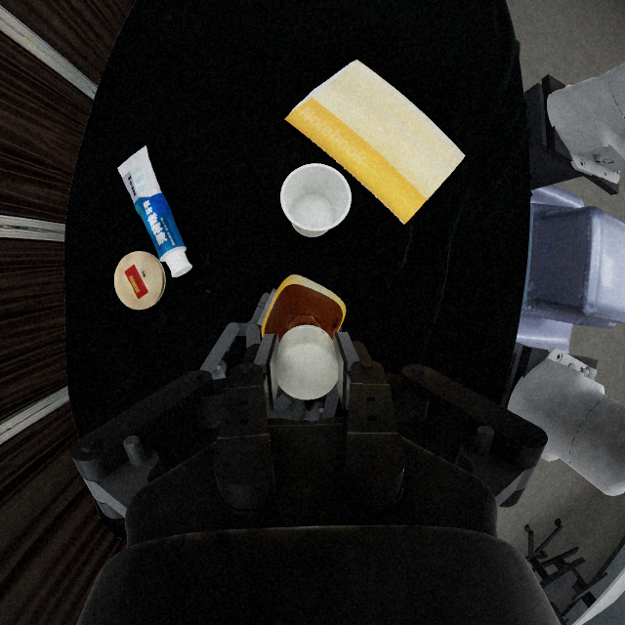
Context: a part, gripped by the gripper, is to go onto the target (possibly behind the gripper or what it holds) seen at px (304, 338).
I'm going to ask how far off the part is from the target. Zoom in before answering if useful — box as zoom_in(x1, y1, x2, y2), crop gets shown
zoom_in(270, 290, 370, 390)
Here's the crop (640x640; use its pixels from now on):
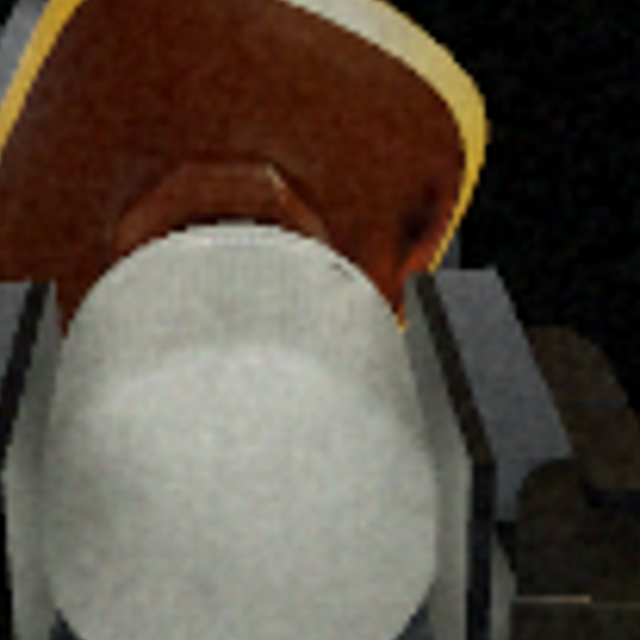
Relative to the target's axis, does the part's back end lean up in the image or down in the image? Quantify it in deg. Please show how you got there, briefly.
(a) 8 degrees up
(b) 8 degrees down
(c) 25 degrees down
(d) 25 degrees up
Leading end at (234, 393)
20 mm back along its center line: (238, 504)
If it were straight, that would be at (240, 467)
The difference has a component of 37.9 px down in the image
At about 13.28 px/mm, that's 37.9 / 13.28 = 2.9 mm
Its back end leans asin(2.9 / 20) = 8° that way, so its leading end points up in the image
Final answer: b
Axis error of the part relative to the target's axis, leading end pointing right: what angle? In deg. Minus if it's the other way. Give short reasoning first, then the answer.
Leading end at (234, 393)
20 mm back along its center line: (238, 504)
If it were straight, that would be at (240, 467)
The difference has a component of 2.2 px left
At about 13.88 px/mm, that's 2.2 / 13.88 = 0.2 mm
Its back end leans asin(0.2 / 20) = 1° that way, so its leading end points right
Final answer: 1
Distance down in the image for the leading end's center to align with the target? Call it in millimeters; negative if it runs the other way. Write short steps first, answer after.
Leading end at (234, 393), target at (225, 311)
Gap along the axis ≈ 30.2 mm
Pushed straight on, it lands at (227, 310)
Its miss has a component of 1.7 px up in the image
Scale that way ≈ 10.21 px/mm
Offset = 1.7 / 10.21 = 0.2 mm
Final answer: 0.2
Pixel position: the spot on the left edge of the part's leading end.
(56, 394)
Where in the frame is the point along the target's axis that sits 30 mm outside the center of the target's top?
(231, 394)
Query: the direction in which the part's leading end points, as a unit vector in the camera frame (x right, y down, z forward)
[-0.03, -0.28, 0.96]
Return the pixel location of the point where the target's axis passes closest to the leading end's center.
(231, 395)
